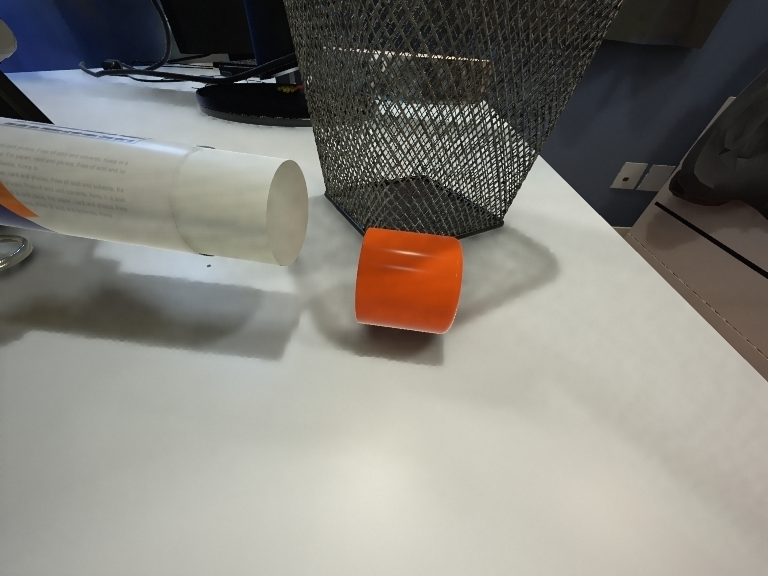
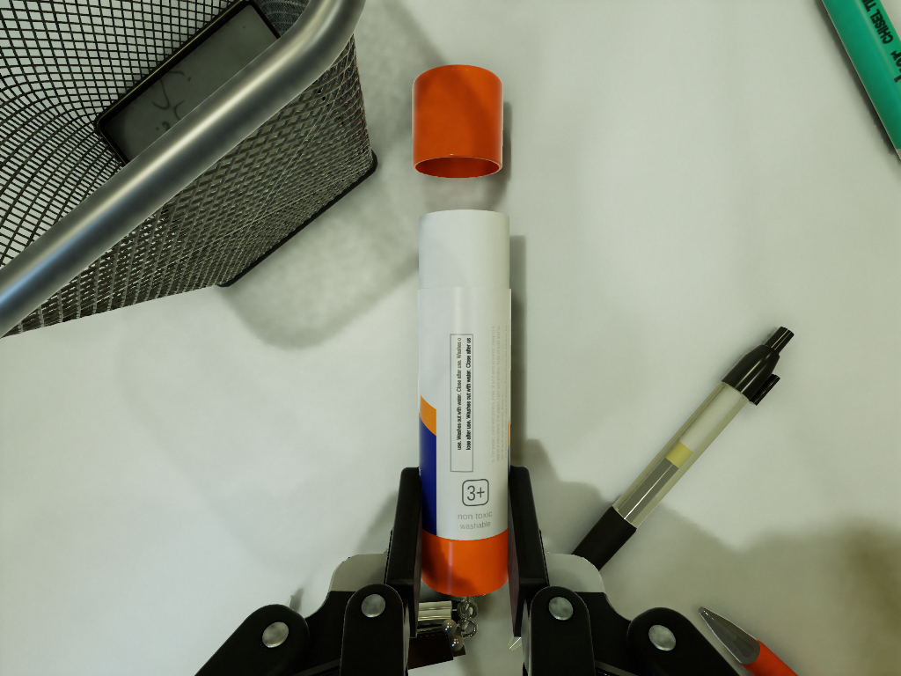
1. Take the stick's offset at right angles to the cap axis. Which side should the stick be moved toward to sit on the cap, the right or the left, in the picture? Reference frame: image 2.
left
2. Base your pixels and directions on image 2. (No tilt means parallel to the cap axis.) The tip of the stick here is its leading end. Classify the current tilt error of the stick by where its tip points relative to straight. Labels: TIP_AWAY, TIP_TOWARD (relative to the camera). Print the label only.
TIP_AWAY
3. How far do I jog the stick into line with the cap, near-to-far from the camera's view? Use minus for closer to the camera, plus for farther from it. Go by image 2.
+18 mm
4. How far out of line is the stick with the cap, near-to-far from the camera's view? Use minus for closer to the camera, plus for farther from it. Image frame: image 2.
-18 mm
